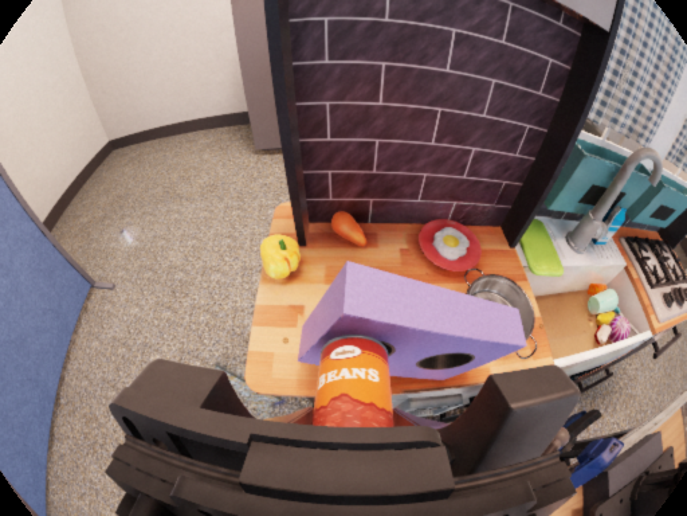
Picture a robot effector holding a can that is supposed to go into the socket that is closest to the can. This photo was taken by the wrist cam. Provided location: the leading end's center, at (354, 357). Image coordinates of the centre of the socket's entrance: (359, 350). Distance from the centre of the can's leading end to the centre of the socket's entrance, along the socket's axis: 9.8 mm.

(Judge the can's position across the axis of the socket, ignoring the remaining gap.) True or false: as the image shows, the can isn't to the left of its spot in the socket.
False

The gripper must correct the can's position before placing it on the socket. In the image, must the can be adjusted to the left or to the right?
To the right

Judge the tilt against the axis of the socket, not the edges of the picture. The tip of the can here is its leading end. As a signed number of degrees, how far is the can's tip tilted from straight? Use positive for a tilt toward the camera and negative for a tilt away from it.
-23°

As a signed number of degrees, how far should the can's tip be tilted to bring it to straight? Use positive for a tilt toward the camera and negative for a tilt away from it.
+23°

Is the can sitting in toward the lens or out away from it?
in
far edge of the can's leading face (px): (353, 376)
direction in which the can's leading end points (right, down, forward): [0.04, -0.50, 0.86]
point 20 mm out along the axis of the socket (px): (358, 377)
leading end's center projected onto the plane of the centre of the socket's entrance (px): (355, 343)
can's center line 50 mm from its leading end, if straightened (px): (349, 432)
